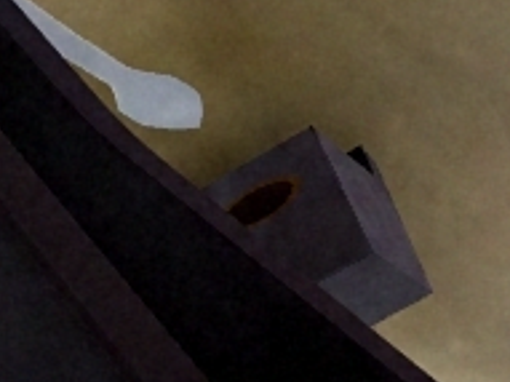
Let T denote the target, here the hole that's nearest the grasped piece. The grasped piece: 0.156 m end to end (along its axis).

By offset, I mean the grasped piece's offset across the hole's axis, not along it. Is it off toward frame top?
Yes
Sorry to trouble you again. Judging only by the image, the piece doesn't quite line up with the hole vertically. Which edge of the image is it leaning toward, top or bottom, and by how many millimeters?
Top, 8 mm
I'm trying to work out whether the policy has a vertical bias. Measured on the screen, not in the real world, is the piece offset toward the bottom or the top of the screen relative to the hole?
Top
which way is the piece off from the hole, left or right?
left
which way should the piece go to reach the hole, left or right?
right
